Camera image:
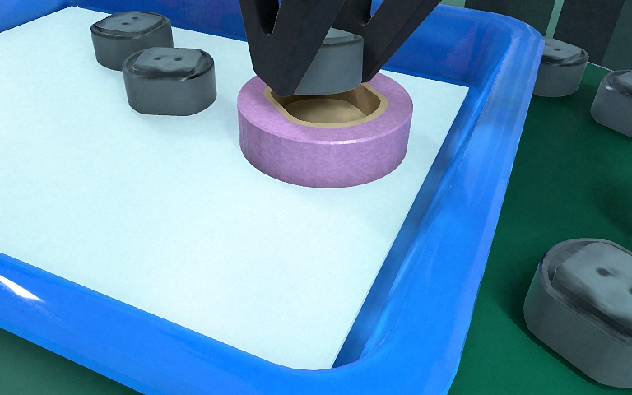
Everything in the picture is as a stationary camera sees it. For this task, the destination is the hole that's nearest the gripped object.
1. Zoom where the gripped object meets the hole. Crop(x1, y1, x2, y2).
crop(210, 0, 480, 270)
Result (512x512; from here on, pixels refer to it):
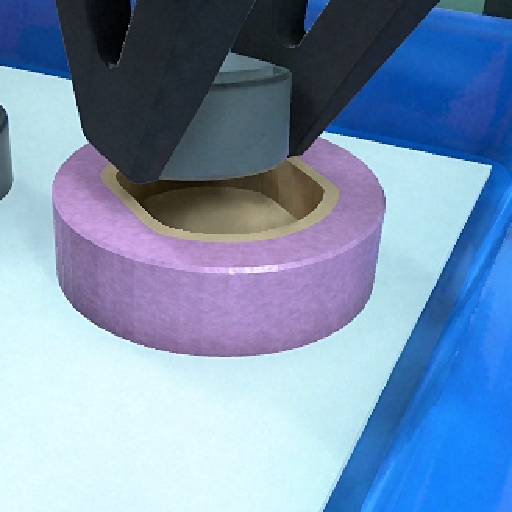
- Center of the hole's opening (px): [219, 183]
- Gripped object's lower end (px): [190, 158]
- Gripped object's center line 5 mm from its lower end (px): [191, 124]
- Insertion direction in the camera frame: [-0.03, 0.80, 0.60]
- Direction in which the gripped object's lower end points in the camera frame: [-0.01, 0.90, 0.43]
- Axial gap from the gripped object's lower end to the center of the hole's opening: 3.8 mm
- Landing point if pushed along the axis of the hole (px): [190, 182]
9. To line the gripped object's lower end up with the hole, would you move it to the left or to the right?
Right
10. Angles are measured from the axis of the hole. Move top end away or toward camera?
toward
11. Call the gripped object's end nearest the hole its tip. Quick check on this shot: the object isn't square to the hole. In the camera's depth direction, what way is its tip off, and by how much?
Toward the camera, 11°
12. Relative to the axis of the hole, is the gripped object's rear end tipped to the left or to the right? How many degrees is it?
1 deg left
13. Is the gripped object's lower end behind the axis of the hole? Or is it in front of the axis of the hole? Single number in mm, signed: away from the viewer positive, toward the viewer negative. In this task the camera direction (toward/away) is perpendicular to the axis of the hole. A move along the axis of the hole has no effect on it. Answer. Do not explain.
-0.3
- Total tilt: 12 deg
